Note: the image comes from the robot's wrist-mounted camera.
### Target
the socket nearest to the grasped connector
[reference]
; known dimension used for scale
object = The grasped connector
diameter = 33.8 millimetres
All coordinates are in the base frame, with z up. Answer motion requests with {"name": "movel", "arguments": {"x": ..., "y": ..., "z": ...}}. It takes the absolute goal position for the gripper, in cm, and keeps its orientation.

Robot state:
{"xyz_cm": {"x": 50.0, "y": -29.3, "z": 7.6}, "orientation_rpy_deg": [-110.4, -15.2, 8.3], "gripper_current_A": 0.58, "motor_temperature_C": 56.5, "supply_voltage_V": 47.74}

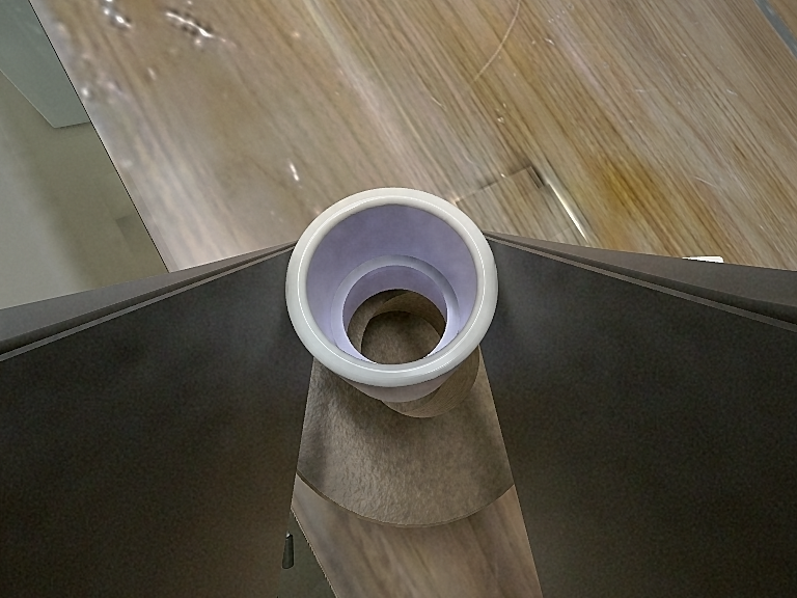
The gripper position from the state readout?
{"x": 50.0, "y": -29.3, "z": 7.6}
